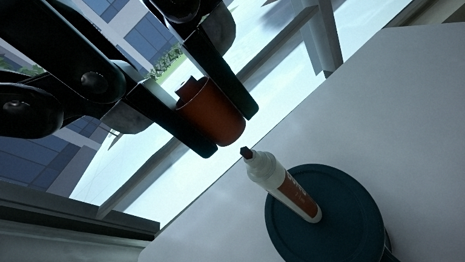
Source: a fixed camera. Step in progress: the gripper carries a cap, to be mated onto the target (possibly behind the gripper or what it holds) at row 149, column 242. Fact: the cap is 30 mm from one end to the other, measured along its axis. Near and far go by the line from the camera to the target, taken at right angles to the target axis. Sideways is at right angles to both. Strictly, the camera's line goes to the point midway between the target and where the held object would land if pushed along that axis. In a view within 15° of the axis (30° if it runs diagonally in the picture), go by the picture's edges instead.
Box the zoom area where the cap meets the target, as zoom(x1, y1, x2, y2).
zoom(170, 70, 270, 170)
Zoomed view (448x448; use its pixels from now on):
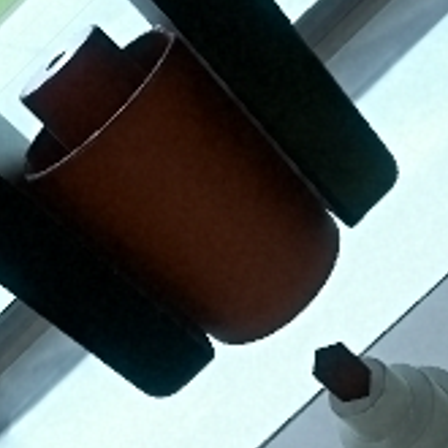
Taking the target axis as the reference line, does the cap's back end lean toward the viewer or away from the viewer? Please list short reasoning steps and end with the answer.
If it were straight, the cap would be seen about 55° from end-on
It's seen about 58° from end-on
Its back end leans 58 - 55 = 3° away from the viewer, so its leading end points toward the viewer
Final answer: Away
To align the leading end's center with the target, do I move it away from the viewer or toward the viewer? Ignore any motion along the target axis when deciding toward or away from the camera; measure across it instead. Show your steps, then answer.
Leading end at [271, 276], target at [326, 358]
Gap along the axis ≈ 7.1 mm
Pushed straight on, it lands at [308, 311]
Its miss has a component of 44.8 px away from the viewer
Scale that way ≈ 6.03 px/mm
Offset = 44.8 / 6.03 = 7.4 mm
Final answer: Toward
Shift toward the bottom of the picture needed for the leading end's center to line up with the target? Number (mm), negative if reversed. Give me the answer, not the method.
2.4
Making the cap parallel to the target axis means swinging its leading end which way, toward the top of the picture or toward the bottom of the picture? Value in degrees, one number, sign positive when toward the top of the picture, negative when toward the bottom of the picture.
1
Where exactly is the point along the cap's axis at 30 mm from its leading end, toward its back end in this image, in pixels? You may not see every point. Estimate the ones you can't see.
[57, 62]
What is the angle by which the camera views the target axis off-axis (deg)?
47°
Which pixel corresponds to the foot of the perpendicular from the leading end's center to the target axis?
[287, 322]
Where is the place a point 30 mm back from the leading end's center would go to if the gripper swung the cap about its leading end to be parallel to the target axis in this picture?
[55, 69]
